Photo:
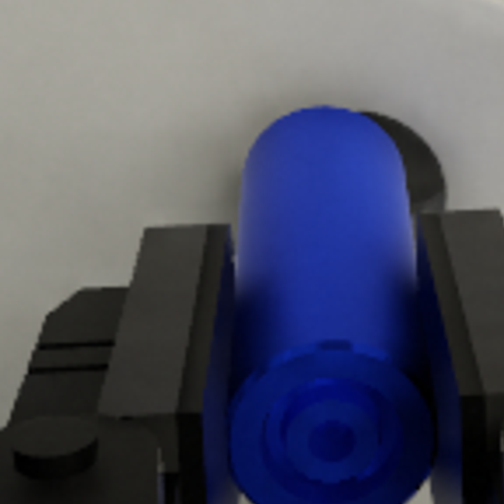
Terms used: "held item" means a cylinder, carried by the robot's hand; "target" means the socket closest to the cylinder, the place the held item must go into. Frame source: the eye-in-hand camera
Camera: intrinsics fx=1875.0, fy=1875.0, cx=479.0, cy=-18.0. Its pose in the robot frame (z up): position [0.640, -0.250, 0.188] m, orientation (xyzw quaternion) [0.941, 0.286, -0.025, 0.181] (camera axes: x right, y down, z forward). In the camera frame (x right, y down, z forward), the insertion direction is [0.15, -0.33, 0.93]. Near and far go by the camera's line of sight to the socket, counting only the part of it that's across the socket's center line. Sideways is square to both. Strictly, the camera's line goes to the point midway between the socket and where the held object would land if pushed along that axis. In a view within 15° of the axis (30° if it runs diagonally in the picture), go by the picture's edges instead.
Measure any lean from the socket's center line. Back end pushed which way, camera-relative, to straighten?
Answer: Away from the camera.
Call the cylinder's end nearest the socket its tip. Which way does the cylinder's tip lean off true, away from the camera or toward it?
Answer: Away
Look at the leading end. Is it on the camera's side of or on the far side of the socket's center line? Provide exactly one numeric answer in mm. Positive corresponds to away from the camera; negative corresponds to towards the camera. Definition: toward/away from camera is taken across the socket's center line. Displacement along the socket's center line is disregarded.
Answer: -0.5
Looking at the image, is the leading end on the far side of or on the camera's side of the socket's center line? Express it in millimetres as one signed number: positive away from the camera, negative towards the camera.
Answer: -0.5
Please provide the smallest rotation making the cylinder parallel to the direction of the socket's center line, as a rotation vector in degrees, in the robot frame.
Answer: [9, -11, 0]
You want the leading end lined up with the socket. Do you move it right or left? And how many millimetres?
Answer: right, 3.9 mm
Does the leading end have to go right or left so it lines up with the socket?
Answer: right
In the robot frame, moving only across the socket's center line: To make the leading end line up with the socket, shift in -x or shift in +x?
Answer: +x
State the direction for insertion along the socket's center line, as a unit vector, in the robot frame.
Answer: [0.00, 0.00, -1.00]
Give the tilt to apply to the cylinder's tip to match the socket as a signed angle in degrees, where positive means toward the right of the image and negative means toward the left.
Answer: +12°
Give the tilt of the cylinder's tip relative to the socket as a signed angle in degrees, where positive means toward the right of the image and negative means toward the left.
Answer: -12°
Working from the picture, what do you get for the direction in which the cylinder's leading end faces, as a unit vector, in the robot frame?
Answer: [-0.18, -0.16, -0.97]
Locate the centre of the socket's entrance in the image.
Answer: (362, 189)
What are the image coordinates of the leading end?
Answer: (323, 180)
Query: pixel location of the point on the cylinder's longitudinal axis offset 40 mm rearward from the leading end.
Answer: (330, 379)
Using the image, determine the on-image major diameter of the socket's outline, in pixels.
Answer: 167 px
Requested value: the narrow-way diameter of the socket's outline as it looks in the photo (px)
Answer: 146 px
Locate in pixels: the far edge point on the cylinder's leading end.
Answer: (290, 249)
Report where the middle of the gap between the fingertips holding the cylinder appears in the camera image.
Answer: (330, 363)
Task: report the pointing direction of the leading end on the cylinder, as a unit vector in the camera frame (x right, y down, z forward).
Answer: [-0.09, -0.29, 0.95]
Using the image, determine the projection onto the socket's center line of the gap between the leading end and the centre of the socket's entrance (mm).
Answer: 3.0 mm
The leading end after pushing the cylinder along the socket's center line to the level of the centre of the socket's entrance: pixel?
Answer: (330, 167)
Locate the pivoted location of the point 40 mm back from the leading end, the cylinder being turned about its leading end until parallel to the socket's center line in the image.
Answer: (207, 394)
